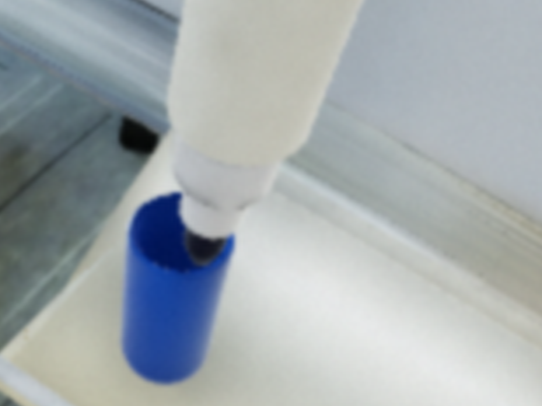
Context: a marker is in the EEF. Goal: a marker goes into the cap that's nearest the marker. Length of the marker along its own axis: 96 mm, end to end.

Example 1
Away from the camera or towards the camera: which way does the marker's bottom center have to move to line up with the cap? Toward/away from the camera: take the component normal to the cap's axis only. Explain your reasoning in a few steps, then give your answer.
Bottom at (200, 259), cap at (181, 232)
Gap along the axis ≈ 2.0 mm
Pushed straight in, it lands at (197, 271)
Its miss has a component of 36.5 px towards the camera
Scale that way ≈ 8.48 px/mm
Offset = 36.5 / 8.48 = 4.3 mm
Answer: Away
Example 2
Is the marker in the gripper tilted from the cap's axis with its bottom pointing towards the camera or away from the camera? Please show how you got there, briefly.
If it were straight, the marker would be seen about 36° from end-on
It's seen about 34° from end-on
Its upper end leans 36 - 34 = 2° towards the camera, so its bottom points away from the camera
Answer: Away
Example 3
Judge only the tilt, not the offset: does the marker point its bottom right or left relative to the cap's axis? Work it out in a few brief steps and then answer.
Bottom at (200, 259)
20 mm back along its center line: (238, 113)
If it were straight, that would be at (229, 103)
The difference has a component of 10.9 px right
At about 13.47 px/mm, that's 10.9 / 13.47 = 0.8 mm
Its upper end leans asin(0.8 / 20) = 2° that way, so its bottom points left
Answer: Left
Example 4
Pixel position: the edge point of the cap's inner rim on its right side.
(227, 239)
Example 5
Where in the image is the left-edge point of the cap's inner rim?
(136, 226)
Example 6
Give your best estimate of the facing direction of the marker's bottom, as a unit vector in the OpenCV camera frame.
[-0.34, 0.45, 0.83]
